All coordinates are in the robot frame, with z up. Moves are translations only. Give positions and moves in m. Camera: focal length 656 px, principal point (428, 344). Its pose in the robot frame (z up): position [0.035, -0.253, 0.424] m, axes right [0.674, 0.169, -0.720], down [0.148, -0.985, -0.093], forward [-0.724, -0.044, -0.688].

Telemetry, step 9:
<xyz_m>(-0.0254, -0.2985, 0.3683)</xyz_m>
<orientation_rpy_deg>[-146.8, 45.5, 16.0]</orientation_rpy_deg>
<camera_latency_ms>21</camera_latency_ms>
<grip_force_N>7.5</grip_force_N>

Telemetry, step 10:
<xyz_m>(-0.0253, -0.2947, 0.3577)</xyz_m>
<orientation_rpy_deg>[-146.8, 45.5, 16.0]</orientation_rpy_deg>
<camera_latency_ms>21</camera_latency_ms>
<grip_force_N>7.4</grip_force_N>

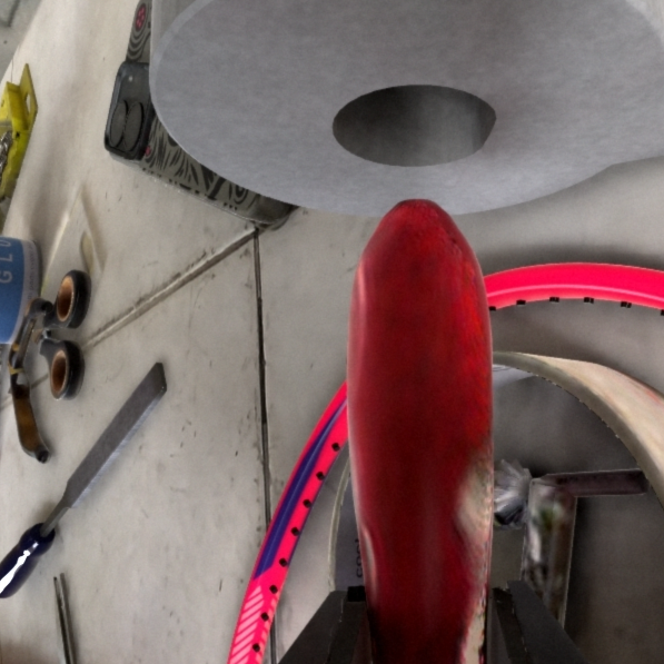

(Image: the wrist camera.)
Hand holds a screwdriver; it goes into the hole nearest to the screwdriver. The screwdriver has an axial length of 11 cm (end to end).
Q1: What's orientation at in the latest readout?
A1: [-146.8, 45.5, 16.0]
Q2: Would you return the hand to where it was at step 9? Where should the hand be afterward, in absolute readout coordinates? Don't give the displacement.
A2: (-0.0254, -0.2985, 0.3683)
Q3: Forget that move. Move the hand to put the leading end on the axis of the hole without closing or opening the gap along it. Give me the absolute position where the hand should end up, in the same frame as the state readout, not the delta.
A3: (-0.0292, -0.2959, 0.3534)
